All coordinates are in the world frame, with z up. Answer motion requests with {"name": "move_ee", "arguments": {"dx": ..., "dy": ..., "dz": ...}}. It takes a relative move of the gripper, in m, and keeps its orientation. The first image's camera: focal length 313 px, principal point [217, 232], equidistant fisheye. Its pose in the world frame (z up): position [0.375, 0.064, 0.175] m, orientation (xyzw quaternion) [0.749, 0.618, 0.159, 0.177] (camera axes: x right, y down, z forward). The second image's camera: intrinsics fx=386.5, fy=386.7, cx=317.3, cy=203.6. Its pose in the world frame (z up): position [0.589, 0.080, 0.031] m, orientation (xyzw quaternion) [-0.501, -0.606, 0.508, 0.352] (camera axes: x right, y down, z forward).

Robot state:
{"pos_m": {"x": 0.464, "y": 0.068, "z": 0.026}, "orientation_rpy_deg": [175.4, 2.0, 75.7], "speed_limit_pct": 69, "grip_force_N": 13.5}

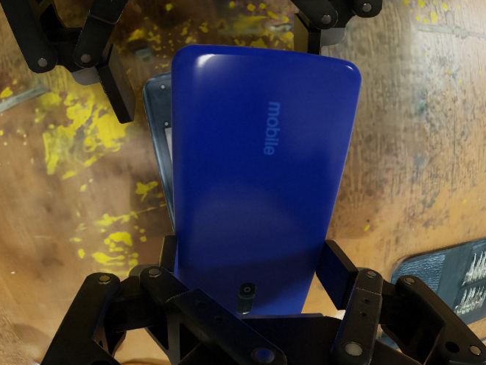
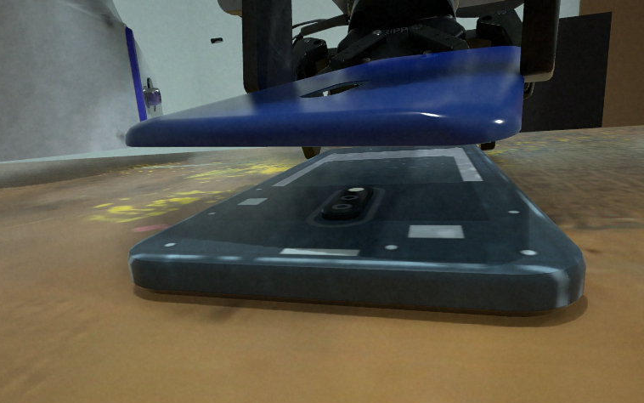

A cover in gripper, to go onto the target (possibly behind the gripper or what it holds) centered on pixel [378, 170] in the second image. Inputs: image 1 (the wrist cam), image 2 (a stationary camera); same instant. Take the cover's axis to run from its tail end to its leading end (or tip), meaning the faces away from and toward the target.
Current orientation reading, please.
[175.4, 2.0, 75.7]

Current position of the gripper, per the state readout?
{"x": 0.464, "y": 0.068, "z": 0.026}

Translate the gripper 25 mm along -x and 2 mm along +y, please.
{"name": "move_ee", "arguments": {"dx": -0.025, "dy": 0.002, "dz": 0.000}}
